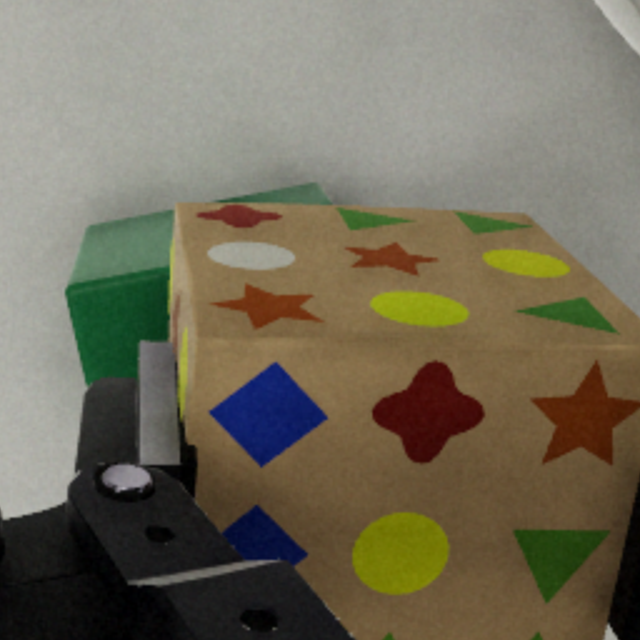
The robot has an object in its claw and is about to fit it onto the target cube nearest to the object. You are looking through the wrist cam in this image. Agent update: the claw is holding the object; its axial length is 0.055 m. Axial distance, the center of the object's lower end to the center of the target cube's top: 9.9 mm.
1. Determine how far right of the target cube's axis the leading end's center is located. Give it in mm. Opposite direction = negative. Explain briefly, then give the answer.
Leading end at (334, 365), target cube at (233, 398)
Gap along the axis ≈ 9.9 mm
Pushed straight on, it lands at (326, 346)
Its miss has a component of 103.5 px right
Scale that way ≈ 5.94 px/mm
Offset = 103.5 / 5.94 = 17.4 mm
Answer: 17.4

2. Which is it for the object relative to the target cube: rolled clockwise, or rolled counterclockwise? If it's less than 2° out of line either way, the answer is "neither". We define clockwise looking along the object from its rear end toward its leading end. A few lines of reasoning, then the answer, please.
Across its leading end, its midline runs from (167, 360) to (499, 370)
Matched to the target cube, that would run from (170, 395) to (501, 334)
So it's rolled about 13° clockwise
Answer: Clockwise

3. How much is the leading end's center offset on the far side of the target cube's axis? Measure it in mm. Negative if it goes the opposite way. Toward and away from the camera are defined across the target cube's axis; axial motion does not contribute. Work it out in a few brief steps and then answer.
Leading end at (334, 365), target cube at (233, 398)
Gap along the axis ≈ 9.9 mm
Pushed straight on, it lands at (326, 346)
Its miss has a component of 25.6 px towards the camera
Scale that way ≈ 5.57 px/mm
Offset = 25.6 / 5.57 = 4.6 mm
Answer: -4.6

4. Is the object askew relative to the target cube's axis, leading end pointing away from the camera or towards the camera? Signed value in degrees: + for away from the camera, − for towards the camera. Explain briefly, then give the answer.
If it were straight, the object would be seen about 20° from end-on
It's seen about 25° from end-on
Its rear end leans 25 - 20 = 5° away from the camera, so its leading end points towards the camera
Answer: -5
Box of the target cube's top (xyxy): [61, 231, 394, 548]
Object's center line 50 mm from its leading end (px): (396, 530)
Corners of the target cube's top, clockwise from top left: (61, 287), (357, 231), (394, 501), (122, 548)
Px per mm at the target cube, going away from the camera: 5.5
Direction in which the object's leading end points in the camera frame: [-0.02, -0.44, 0.90]
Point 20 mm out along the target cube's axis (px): (239, 442)
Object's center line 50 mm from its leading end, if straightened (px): (388, 498)
